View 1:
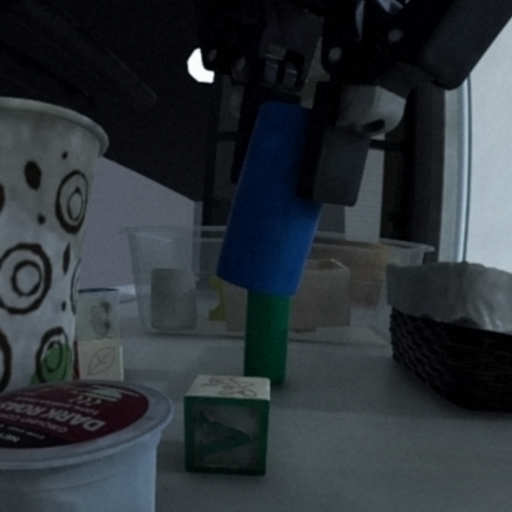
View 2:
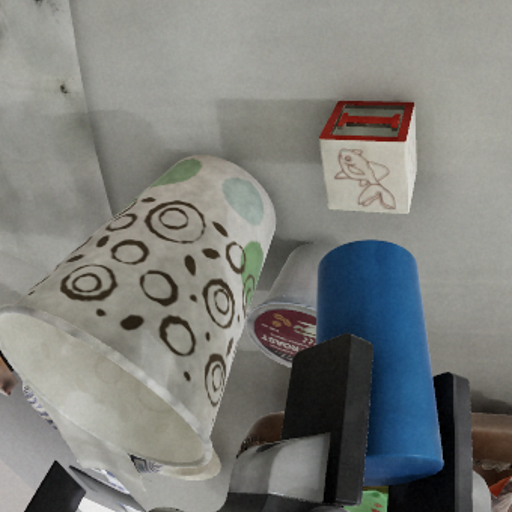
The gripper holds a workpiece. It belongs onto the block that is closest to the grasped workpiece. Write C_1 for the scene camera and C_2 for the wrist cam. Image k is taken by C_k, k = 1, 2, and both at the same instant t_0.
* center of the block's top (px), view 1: (230, 385)
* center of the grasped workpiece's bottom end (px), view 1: (255, 283)
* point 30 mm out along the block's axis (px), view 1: (233, 305)
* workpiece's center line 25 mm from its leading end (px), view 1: (274, 213)
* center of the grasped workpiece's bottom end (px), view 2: (367, 270)
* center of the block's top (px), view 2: (364, 178)
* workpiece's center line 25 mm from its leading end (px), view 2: (371, 345)
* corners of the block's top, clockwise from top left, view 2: (317, 139), (406, 141), (408, 214), (327, 209)
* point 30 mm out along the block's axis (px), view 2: (346, 234)
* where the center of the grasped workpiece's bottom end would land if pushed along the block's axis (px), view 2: (387, 192)
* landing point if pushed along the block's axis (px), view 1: (250, 391)
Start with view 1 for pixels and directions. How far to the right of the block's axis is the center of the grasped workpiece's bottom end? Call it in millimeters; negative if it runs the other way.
7.4
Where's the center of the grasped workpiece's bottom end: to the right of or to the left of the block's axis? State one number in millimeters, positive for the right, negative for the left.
7.4
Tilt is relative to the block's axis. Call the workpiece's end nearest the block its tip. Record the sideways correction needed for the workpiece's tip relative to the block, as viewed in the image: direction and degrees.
Right, 11.6°
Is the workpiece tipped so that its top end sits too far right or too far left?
right
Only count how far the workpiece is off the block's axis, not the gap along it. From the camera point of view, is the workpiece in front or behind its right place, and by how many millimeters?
In front, 6.2 mm
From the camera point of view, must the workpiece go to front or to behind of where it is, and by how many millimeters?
To behind, 6.2 mm
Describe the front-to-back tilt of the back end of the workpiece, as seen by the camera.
Leaning toward the camera
